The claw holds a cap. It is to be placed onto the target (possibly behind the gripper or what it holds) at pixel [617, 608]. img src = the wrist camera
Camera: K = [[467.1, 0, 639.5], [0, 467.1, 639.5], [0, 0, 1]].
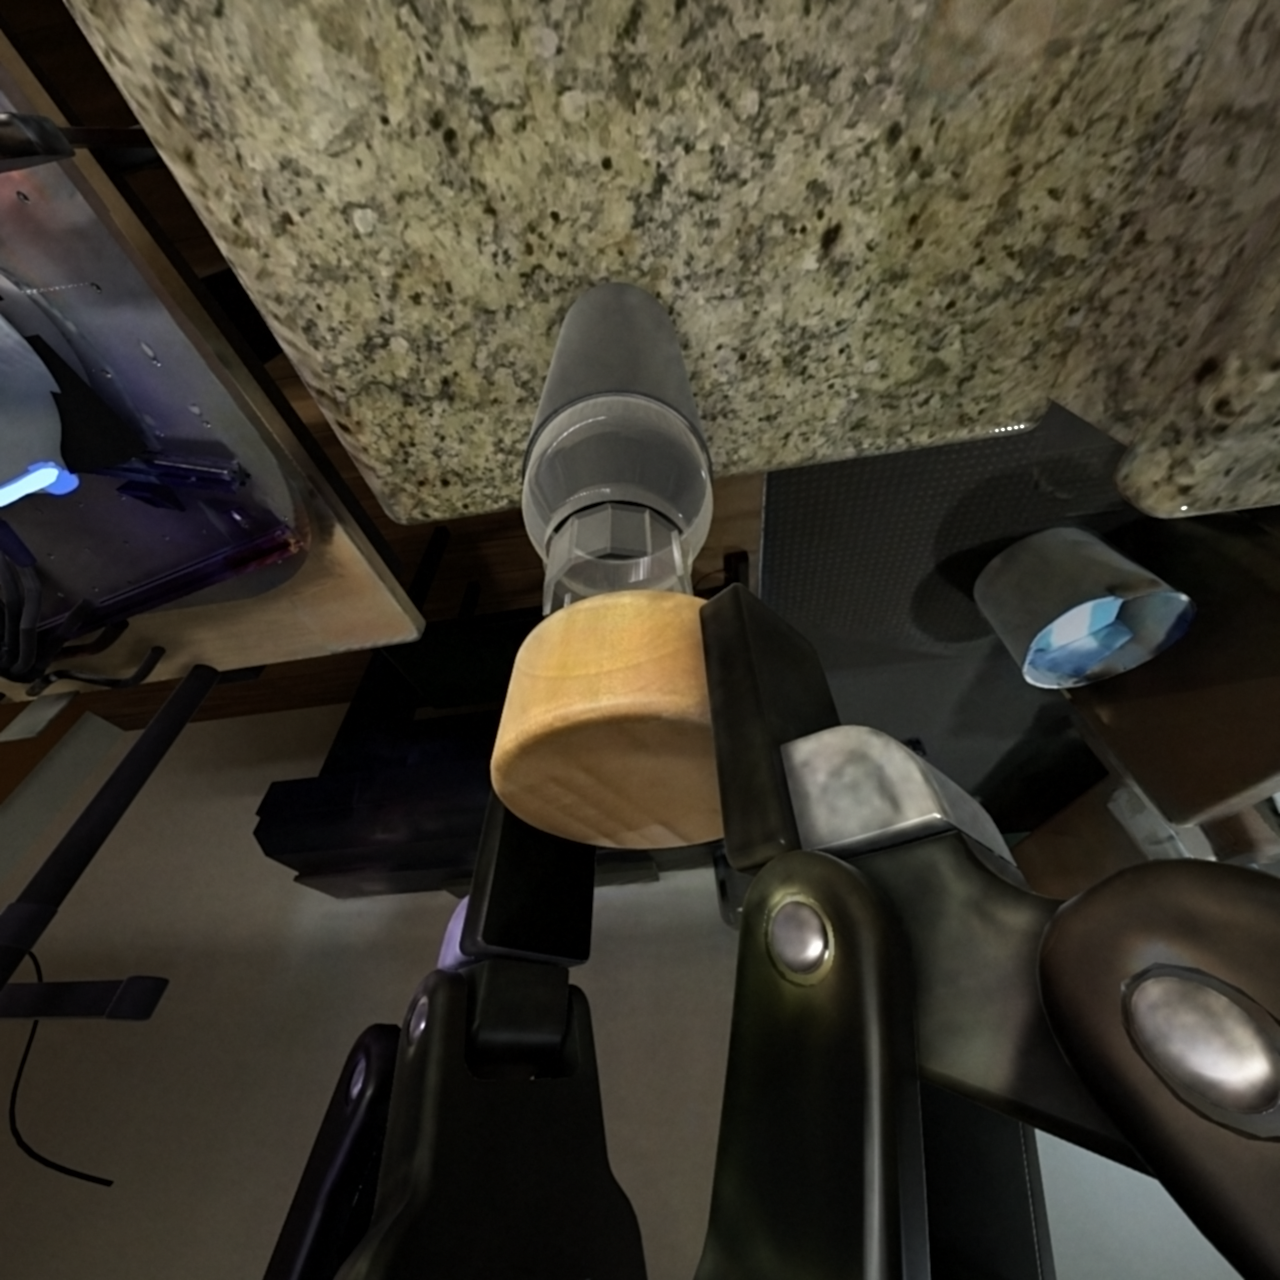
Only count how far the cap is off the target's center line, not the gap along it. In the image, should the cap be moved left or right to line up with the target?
Left

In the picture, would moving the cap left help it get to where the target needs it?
Yes

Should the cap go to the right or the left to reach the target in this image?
The left

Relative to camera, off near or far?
Near

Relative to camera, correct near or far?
Far

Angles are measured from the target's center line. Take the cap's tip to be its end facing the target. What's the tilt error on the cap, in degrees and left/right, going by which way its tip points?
2° right

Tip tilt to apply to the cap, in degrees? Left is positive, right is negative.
+2°

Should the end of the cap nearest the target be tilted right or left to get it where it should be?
left
